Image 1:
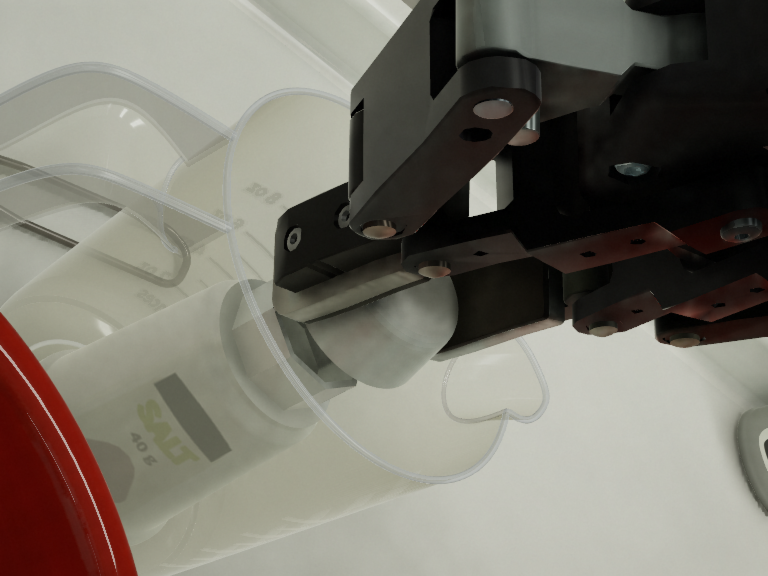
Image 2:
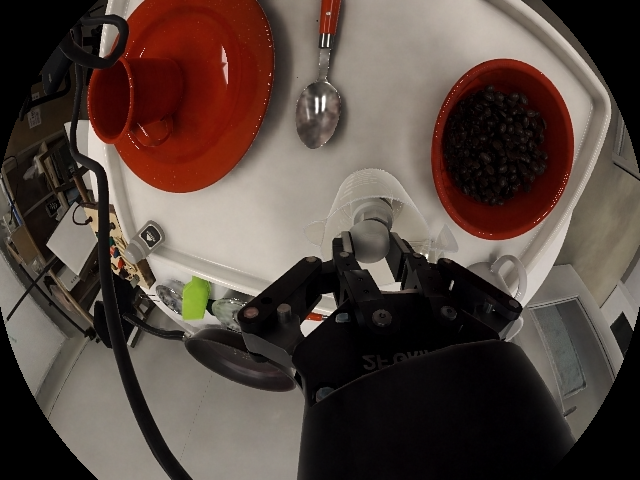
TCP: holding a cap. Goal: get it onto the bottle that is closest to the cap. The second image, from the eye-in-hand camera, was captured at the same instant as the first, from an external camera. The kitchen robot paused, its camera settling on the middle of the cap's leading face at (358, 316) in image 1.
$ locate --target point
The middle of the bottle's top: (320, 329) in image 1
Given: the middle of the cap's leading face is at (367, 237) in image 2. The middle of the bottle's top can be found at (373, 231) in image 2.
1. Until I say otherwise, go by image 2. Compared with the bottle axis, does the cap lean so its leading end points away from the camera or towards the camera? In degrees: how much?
towards, 6°
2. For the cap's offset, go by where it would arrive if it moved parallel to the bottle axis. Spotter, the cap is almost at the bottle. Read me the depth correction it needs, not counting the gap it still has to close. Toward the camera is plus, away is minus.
+1 mm
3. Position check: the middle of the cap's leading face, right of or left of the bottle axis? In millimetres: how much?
left, 5 mm
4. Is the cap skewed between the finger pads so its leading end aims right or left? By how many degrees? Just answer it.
0°
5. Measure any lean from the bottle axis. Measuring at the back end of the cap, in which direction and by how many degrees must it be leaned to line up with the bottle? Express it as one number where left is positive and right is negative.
+6°
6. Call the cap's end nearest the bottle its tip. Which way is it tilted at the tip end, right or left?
left
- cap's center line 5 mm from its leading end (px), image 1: (374, 304)
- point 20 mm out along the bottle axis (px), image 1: (397, 288)
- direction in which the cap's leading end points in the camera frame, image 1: [-0.66, 0.50, 0.56]
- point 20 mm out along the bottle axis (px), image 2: (375, 247)
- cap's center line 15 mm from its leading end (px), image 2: (370, 251)
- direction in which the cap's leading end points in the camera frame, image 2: [0.03, -0.65, 0.76]
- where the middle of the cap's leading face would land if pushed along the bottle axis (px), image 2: (367, 232)
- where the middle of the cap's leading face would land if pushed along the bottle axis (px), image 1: (335, 328)
